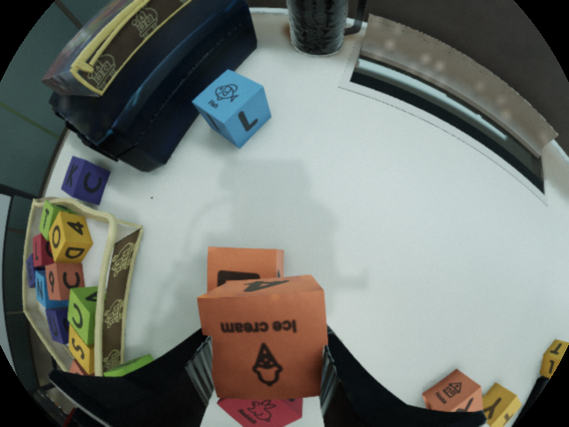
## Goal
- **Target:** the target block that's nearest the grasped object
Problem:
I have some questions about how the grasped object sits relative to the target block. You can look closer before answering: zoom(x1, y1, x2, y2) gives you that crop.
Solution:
zoom(140, 200, 360, 420)
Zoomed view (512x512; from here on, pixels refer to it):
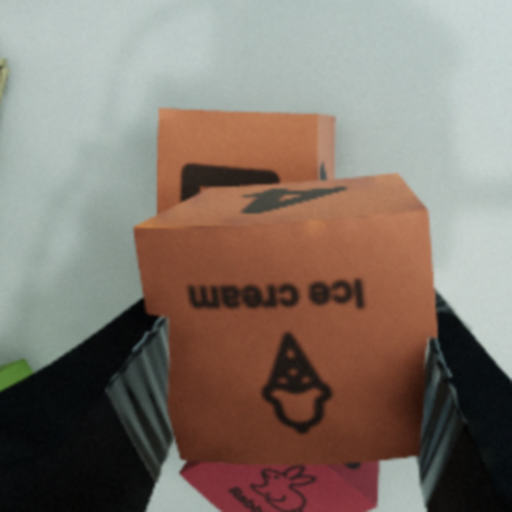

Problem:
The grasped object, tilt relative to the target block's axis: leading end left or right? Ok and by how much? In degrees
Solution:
Left, 4°

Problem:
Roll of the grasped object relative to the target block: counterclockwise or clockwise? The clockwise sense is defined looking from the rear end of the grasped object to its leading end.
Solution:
Counterclockwise

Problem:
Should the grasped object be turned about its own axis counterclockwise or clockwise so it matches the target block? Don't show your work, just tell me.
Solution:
Clockwise

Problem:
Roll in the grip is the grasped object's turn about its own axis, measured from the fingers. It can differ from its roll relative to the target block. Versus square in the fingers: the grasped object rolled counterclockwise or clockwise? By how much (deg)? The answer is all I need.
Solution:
Counterclockwise, 8°

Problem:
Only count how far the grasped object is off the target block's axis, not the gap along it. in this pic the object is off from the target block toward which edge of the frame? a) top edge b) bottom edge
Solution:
b
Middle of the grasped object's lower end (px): [311, 272]
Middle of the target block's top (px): [232, 195]
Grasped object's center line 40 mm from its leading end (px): [296, 337]
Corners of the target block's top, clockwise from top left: [157, 107], [318, 111], [316, 282], [157, 266]
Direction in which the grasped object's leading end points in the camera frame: [0.02, 0.16, 0.99]
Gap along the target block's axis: 12.6 mm
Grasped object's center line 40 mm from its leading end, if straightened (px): [280, 332]
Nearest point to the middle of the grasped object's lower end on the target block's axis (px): [218, 201]
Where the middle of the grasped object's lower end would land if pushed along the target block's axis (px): [318, 260]
